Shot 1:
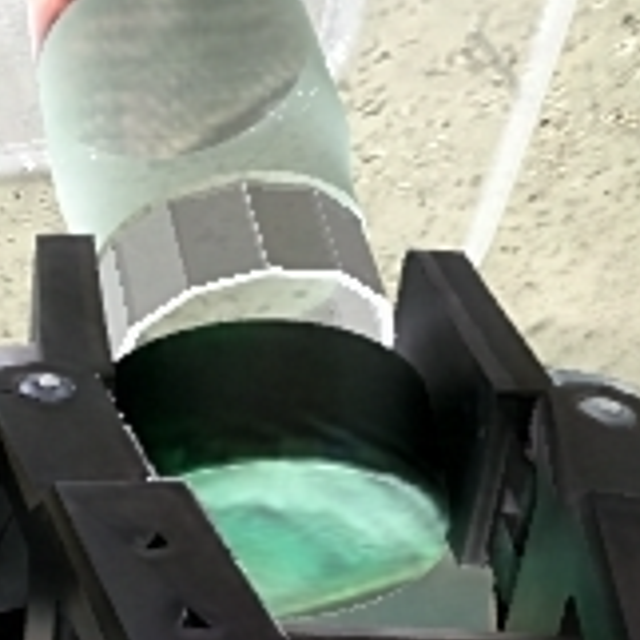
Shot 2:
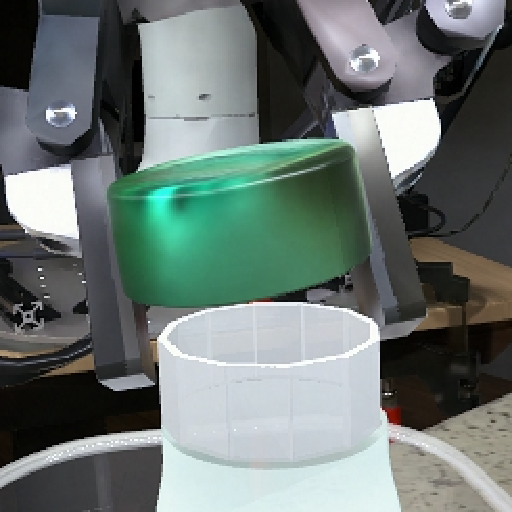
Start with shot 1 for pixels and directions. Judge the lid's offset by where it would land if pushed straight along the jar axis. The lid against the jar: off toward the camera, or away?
toward the camera

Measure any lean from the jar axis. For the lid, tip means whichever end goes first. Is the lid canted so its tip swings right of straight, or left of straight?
Right

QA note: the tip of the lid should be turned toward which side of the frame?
Left

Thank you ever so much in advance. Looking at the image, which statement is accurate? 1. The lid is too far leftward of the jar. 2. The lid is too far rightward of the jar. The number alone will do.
1

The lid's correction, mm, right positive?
2 mm

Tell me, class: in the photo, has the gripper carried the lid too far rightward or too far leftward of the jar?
It has carried it too far leftward.
